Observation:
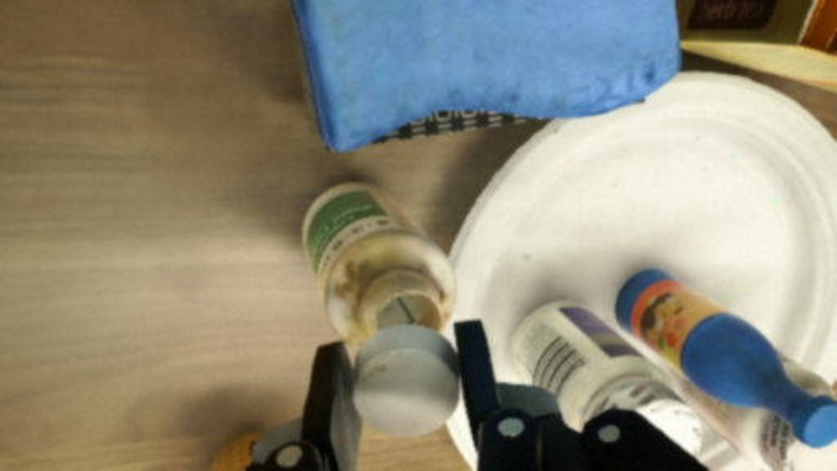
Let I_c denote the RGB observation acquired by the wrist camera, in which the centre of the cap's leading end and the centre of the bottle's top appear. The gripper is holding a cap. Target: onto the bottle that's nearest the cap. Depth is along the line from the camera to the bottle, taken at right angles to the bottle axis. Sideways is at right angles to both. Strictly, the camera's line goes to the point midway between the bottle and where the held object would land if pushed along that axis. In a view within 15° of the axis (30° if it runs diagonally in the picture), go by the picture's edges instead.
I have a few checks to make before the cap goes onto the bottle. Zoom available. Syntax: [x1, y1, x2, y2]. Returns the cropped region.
[270, 250, 480, 460]
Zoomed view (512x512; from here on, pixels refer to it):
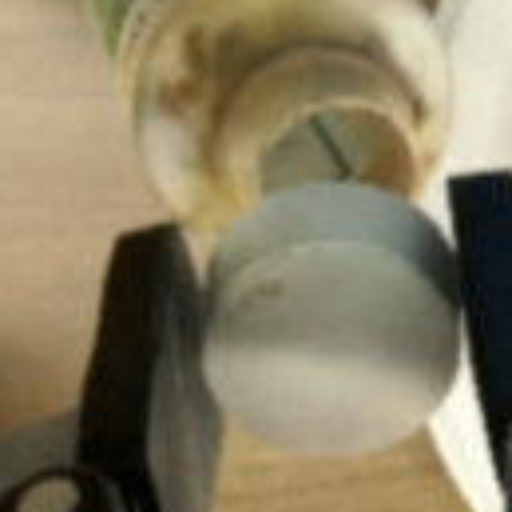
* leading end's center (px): (331, 288)
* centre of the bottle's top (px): (339, 181)
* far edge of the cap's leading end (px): (386, 380)
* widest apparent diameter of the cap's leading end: 256 px
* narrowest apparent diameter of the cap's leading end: 210 px
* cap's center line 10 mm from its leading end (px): (332, 349)
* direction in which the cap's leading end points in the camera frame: [-0.02, -0.45, 0.90]
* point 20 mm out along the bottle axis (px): (385, 257)
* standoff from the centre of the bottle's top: 22 mm
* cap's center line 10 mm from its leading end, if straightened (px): (356, 334)
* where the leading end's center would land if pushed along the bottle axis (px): (286, 202)
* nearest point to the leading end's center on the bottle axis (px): (390, 264)
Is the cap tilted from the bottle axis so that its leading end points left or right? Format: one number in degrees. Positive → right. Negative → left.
16
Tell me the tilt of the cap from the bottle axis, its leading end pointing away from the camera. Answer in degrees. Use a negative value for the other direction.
-2
